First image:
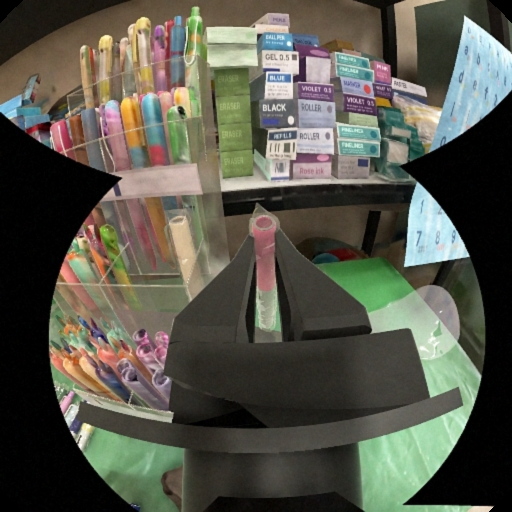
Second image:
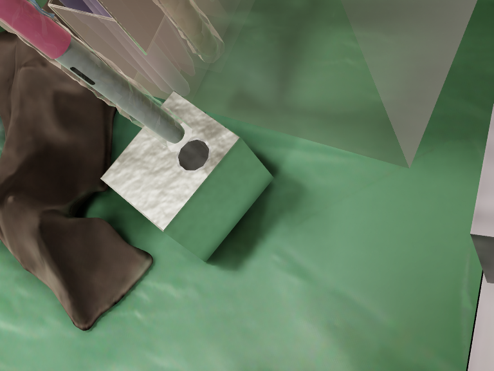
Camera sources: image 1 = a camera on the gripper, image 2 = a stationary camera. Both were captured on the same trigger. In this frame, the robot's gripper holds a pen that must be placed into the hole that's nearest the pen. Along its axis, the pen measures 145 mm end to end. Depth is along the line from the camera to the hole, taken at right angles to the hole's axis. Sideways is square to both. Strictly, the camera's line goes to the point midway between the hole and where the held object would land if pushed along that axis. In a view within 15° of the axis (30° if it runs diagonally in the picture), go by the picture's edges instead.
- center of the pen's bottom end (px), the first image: (267, 324)
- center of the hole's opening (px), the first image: (267, 340)
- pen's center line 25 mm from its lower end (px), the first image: (267, 314)
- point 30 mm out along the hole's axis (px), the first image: (267, 323)
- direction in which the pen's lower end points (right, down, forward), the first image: [0.05, 0.61, 0.79]
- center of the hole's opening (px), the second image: (193, 155)
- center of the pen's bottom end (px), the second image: (179, 136)
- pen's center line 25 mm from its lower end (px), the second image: (145, 111)
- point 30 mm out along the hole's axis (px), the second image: (169, 130)
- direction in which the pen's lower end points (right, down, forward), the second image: [0.57, 0.43, 0.70]
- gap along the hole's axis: 24.2 mm
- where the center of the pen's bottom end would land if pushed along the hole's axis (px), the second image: (198, 156)
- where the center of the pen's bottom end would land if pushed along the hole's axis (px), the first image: (267, 338)
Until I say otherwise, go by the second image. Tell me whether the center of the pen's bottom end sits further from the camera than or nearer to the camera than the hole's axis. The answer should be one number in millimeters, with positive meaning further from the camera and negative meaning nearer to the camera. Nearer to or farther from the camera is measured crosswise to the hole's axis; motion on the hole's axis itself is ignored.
-2.7
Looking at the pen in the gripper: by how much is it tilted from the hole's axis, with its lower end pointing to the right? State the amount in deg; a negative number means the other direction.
6
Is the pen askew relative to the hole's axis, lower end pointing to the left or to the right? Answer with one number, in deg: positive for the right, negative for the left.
6
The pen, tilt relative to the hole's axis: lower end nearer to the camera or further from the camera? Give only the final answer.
nearer
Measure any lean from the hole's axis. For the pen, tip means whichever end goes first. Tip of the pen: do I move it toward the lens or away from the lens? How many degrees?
Away from the lens, 16°
